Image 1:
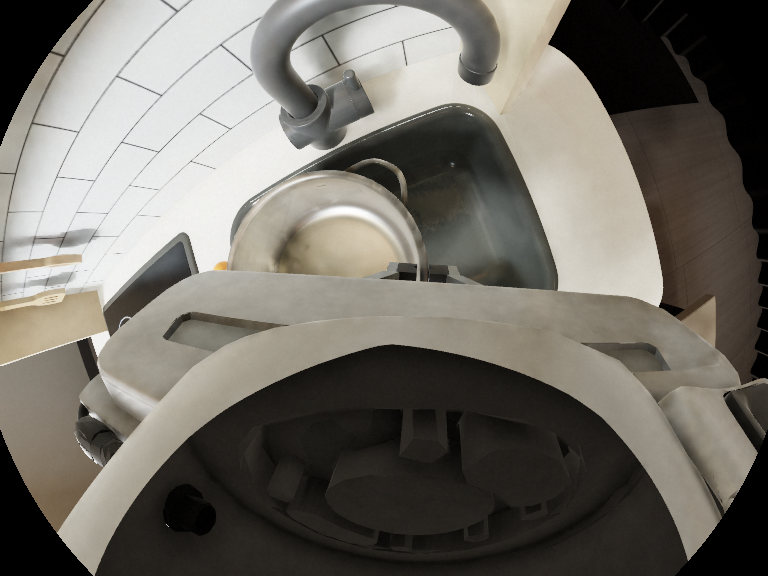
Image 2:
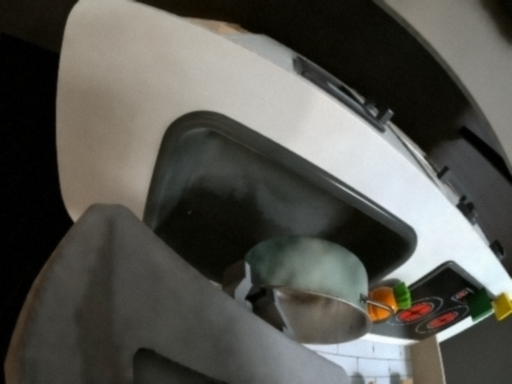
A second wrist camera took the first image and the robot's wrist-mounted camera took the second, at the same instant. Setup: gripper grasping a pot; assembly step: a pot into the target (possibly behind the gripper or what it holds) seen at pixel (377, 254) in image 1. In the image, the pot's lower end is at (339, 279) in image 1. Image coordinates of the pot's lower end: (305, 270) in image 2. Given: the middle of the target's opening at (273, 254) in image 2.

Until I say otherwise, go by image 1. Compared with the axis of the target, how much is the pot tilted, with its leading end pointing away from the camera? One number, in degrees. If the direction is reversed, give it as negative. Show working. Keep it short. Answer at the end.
Leading end at (339, 279)
10 mm back along its center line: (335, 278)
If it were straight, that would be at (335, 280)
The difference has a component of 1.2 px closer to the camera
At about 1.37 px/mm, that's 1.2 / 1.37 = 0.9 mm
Its back end leans asin(0.9 / 10) = 5° that way, so its leading end points farther from the camera
Final answer: 5

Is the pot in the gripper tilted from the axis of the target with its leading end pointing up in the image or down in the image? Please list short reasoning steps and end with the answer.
Leading end at (339, 279)
10 mm back along its center line: (335, 278)
If it were straight, that would be at (335, 280)
The difference has a component of 1.9 px up in the image
At about 1.47 px/mm, that's 1.9 / 1.47 = 1.3 mm
Its back end leans asin(1.3 / 10) = 7° that way, so its leading end points down in the image
Final answer: down

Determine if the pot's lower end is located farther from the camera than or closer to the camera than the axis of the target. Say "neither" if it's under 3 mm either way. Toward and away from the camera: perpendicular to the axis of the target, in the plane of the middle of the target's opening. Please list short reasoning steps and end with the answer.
Image 1: leading end at (339, 279), target at (377, 254)
Image 2: leading end at (305, 270), target at (273, 254)
Let g be the gap along the axis, d the offset away from image 1's camera, and s the offset downward in image 1
s ≈ 11.1 mm
In image 1 it looks 28.6 mm out along the axis: 0.19 g + 0.97 d - 0.14 s = 28.6
In image 2 it looks 11.8 mm out along the axis: 0.79 g + 0.36 d - 0.49 s = 11.8
Solving: g = 8.4 mm, d = 29.4 mm
Final answer: farther

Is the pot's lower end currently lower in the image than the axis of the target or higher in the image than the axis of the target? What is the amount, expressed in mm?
lower, 11.1 mm
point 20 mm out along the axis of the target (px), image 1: (371, 254)
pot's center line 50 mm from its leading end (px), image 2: (294, 321)
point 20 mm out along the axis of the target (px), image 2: (271, 272)
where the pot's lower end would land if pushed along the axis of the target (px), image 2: (305, 262)
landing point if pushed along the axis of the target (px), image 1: (343, 278)

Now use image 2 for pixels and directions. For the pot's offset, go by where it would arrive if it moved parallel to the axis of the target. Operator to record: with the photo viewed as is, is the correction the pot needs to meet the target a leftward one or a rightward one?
Leftward
